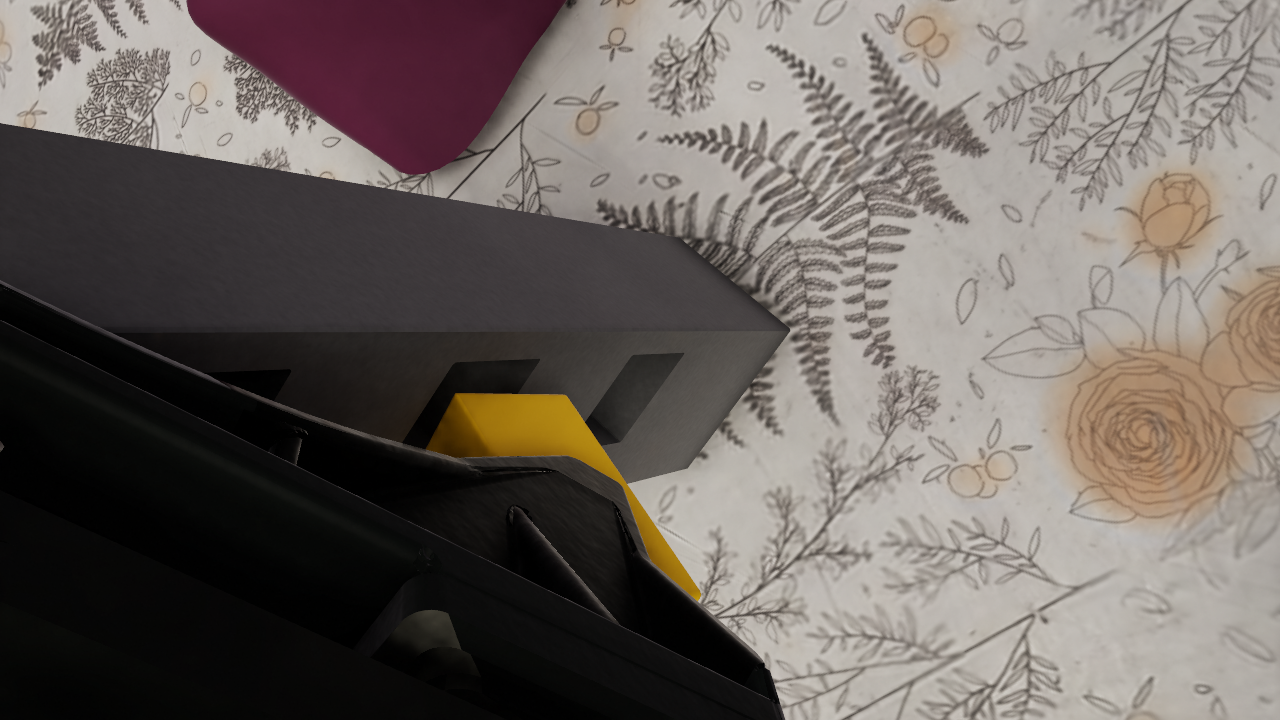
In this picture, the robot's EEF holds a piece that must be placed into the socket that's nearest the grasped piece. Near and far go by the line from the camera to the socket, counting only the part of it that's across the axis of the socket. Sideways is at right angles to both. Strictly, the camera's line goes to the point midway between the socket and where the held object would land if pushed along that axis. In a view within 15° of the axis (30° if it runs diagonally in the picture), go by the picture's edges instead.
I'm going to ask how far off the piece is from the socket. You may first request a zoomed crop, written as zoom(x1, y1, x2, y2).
zoom(310, 270, 610, 570)
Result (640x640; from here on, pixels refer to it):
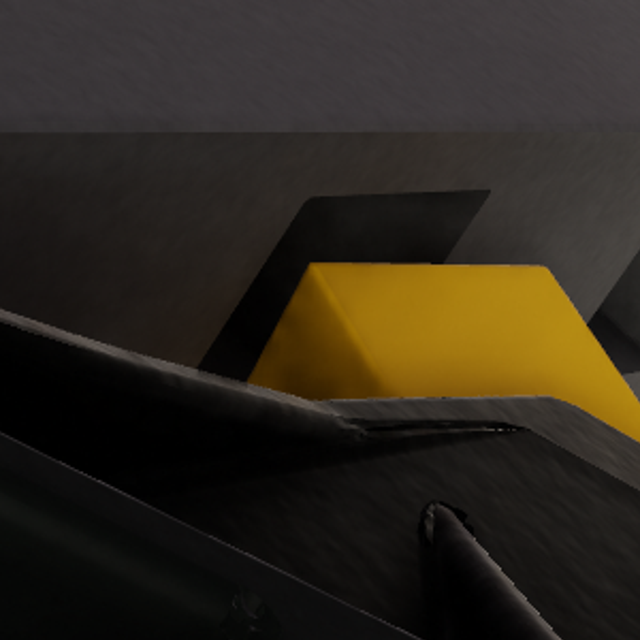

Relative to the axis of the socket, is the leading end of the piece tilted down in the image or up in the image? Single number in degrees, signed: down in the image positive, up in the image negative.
-12

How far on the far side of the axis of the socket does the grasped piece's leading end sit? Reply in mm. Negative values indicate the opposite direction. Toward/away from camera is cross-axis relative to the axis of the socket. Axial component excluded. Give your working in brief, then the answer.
Leading end at (371, 364), socket at (320, 321)
Gap along the axis ≈ 6.2 mm
Pushed straight in, it lands at (324, 319)
Its miss has a component of 1.4 px away from the camera
Scale that way ≈ 4.57 px/mm
Offset = 1.4 / 4.57 = 0.3 mm
Final answer: 0.3

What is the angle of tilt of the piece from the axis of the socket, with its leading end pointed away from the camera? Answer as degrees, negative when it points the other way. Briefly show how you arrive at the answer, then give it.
If it were straight, the piece would be seen about 68° from end-on
It's seen about 55° from end-on
Its back end leans 68 - 55 = 13° towards the camera, so its leading end points away from the camera
Final answer: 13

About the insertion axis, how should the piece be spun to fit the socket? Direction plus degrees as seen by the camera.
CW 11°
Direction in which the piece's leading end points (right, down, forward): [-0.50, -0.66, 0.57]
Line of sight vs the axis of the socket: 66°
